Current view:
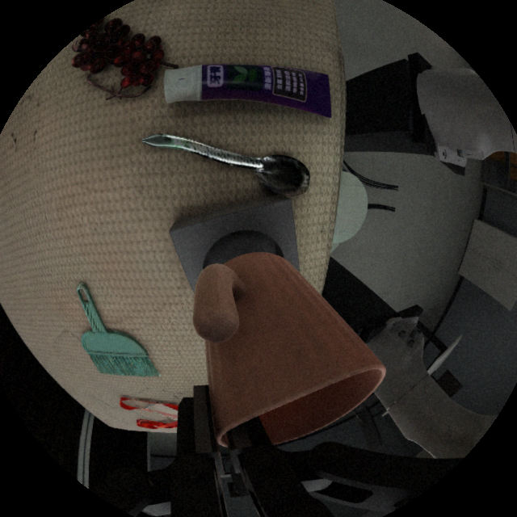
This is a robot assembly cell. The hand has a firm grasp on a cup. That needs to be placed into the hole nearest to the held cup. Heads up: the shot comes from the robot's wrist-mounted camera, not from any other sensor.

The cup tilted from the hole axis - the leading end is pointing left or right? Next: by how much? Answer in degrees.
left, 1°
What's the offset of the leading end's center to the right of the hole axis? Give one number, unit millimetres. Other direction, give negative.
-0.9
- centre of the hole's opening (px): (244, 270)
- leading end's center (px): (253, 296)
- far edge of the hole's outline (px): (256, 301)
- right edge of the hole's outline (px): (283, 256)
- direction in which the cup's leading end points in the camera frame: [-0.26, -0.42, 0.87]
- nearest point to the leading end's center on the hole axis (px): (254, 295)
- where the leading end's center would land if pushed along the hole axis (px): (244, 271)
